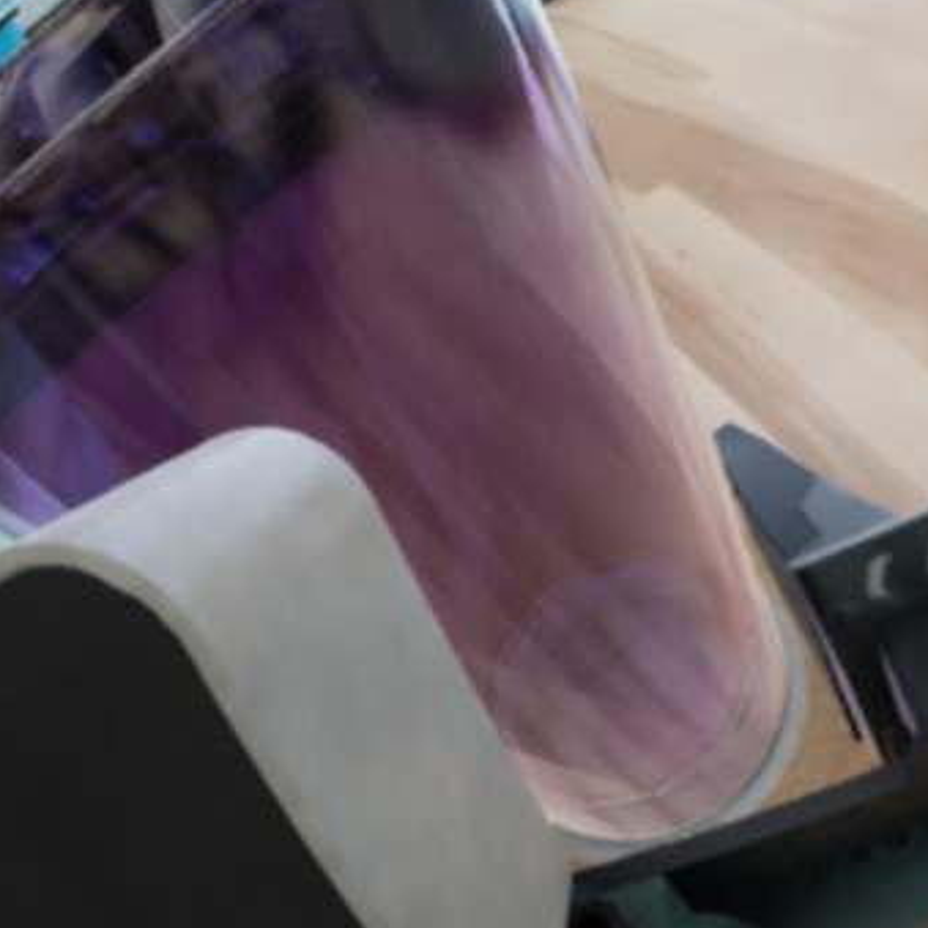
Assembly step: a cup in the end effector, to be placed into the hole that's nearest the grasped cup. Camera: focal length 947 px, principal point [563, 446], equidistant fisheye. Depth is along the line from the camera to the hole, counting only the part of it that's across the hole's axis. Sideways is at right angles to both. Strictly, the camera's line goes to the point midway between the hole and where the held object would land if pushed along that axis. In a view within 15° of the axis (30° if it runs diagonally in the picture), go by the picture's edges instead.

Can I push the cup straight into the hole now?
Not yet. Move the cup 0.9 mm to the left and 3.4 mm away from the viewer. Then guide it straight in.
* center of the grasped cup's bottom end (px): [641, 697]
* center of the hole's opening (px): [641, 703]
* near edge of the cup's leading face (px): [735, 796]
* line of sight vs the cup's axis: 32 degrees
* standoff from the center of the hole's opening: 7.2 mm
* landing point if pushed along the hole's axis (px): [653, 710]
